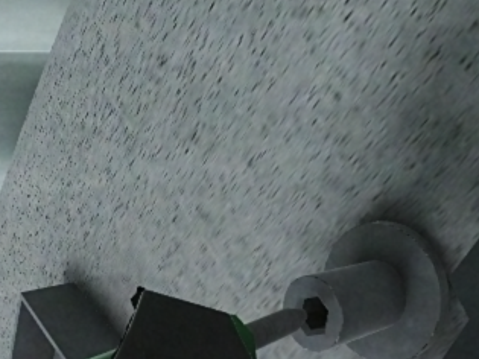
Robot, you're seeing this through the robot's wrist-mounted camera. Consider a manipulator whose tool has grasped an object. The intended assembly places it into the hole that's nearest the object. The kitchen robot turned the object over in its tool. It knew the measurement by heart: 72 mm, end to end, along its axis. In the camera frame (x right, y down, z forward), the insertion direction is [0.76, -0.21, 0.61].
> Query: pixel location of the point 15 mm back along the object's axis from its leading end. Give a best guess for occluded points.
(271, 328)

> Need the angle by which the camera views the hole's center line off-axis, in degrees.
41

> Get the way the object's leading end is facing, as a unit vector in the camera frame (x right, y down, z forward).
[0.68, -0.26, 0.69]

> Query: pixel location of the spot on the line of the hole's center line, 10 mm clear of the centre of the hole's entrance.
(288, 321)

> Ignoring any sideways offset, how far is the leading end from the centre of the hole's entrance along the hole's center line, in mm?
5 mm

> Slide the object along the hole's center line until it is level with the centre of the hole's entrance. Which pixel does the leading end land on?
(315, 310)

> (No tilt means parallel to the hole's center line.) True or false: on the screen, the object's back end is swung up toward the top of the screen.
False

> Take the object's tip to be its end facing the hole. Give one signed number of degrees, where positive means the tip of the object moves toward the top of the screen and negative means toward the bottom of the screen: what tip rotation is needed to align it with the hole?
-4

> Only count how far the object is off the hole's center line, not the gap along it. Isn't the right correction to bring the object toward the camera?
No

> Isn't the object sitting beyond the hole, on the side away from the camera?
No

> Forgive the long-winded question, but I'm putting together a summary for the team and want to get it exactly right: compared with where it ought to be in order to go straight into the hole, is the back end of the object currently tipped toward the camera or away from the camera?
Toward
